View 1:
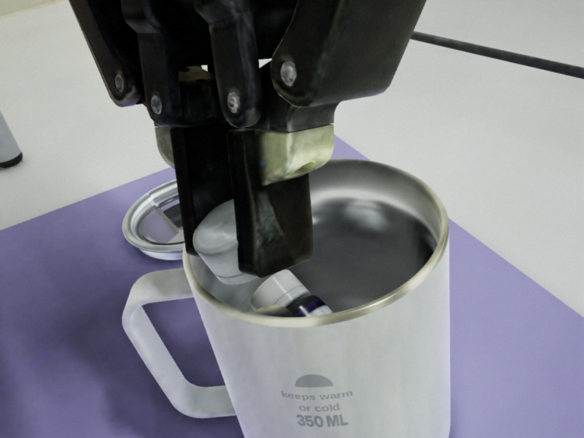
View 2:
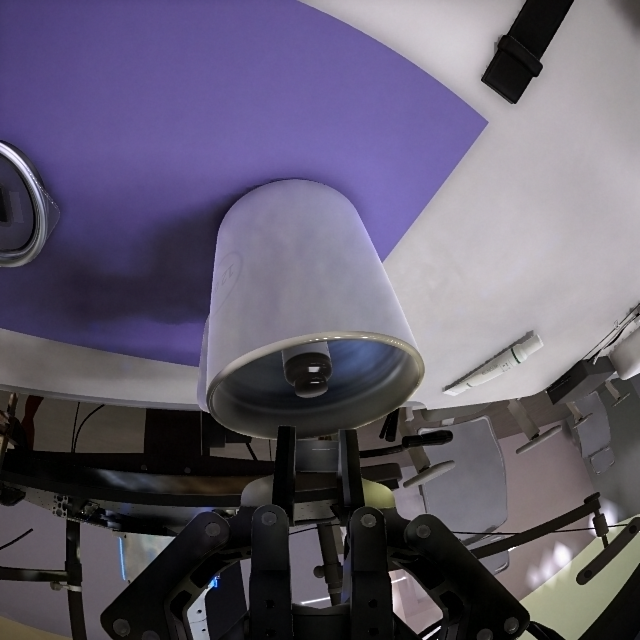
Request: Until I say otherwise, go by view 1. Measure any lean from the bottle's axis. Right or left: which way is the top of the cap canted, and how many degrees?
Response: Left, 17 degrees
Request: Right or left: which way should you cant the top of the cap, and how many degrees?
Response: Right, 17 degrees
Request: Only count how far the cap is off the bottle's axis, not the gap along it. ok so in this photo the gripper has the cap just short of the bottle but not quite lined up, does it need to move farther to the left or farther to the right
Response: farther to the right
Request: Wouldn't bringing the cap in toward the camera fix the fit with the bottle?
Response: Yes
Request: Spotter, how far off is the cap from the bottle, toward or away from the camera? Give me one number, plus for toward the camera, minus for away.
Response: -1.4 mm
